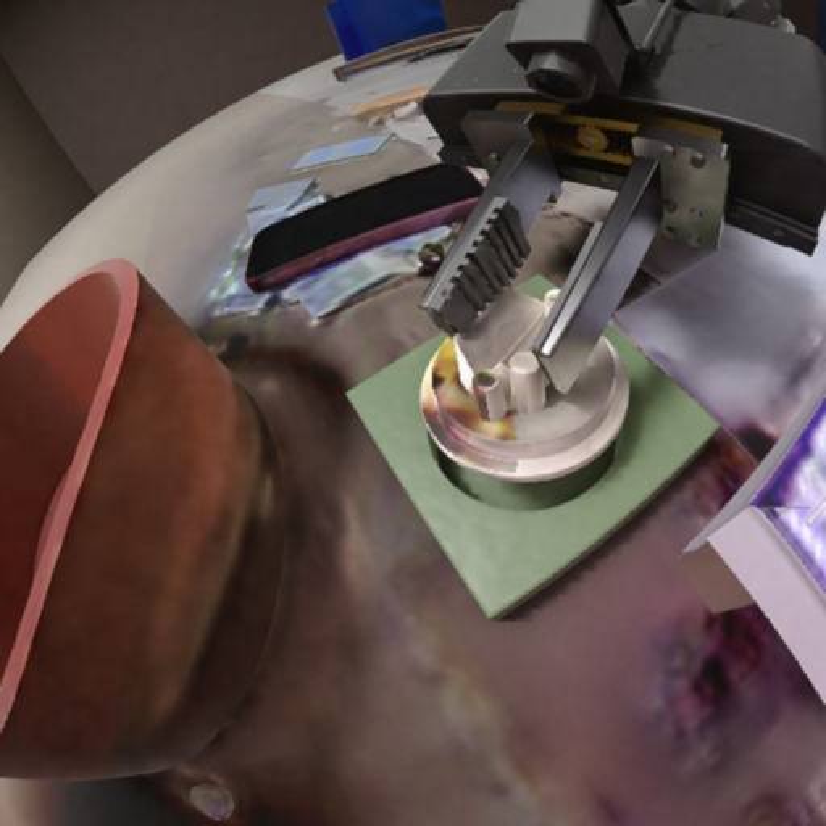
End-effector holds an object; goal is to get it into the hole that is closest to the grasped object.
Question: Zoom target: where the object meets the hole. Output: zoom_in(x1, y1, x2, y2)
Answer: zoom_in(310, 280, 680, 650)
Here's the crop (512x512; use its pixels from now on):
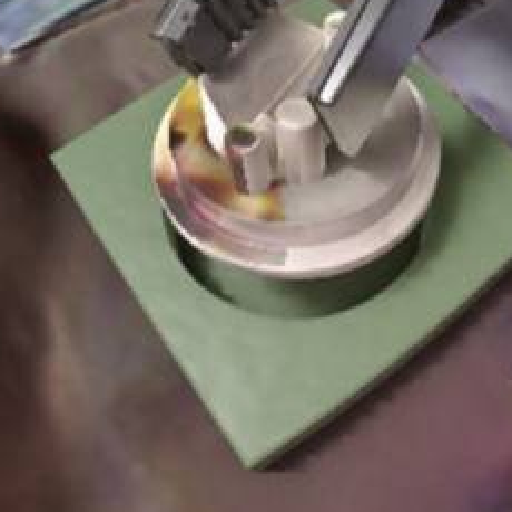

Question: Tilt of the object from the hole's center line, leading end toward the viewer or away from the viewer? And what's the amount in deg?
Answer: toward, 4.4 degrees

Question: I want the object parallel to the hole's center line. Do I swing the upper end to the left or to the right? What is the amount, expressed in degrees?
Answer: right, 0.7 degrees
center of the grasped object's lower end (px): (296, 150)
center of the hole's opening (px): (296, 185)
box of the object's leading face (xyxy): [157, 53, 438, 280]
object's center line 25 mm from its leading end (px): (288, 72)
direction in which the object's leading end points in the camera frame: [0.26, 0.58, 0.77]
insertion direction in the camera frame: [0.26, 0.52, 0.82]
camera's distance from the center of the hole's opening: 14.6 cm
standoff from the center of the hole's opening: 14 mm
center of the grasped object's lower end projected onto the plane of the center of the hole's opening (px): (298, 182)
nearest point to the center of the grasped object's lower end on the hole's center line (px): (294, 153)
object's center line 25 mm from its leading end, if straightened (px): (290, 78)
